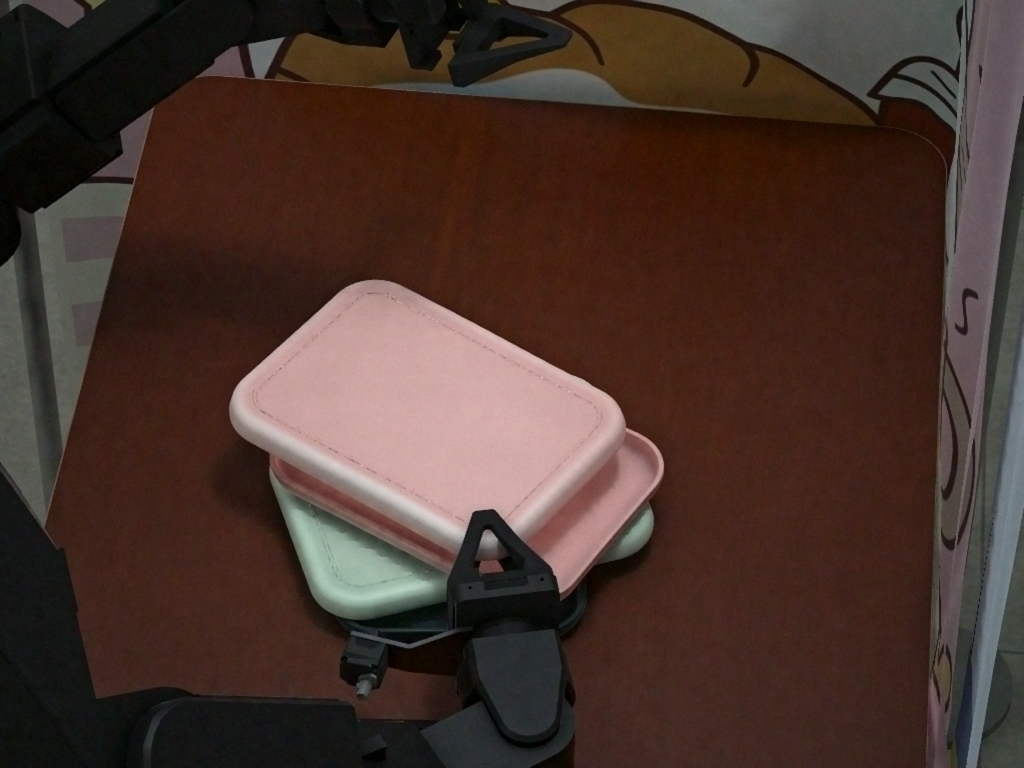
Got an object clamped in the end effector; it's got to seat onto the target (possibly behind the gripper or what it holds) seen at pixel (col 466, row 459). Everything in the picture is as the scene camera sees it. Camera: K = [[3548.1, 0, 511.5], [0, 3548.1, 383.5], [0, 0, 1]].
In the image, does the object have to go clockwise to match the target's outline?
No.
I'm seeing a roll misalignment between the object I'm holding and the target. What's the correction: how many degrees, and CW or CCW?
3° CCW
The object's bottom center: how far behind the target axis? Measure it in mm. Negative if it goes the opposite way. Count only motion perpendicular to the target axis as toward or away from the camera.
+17.5
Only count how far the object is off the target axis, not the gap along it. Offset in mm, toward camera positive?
-17.5 mm
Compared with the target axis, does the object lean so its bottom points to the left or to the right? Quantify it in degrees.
right, 1°
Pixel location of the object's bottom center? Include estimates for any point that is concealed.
(427, 421)
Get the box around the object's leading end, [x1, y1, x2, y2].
[208, 275, 646, 580]
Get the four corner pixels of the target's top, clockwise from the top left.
(392, 313), (684, 454), (545, 616), (246, 463)
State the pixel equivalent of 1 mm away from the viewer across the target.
1.1
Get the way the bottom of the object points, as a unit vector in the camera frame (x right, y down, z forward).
[0.00, 0.69, 0.72]
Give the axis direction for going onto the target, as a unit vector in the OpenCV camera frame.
[-0.01, 0.69, 0.72]
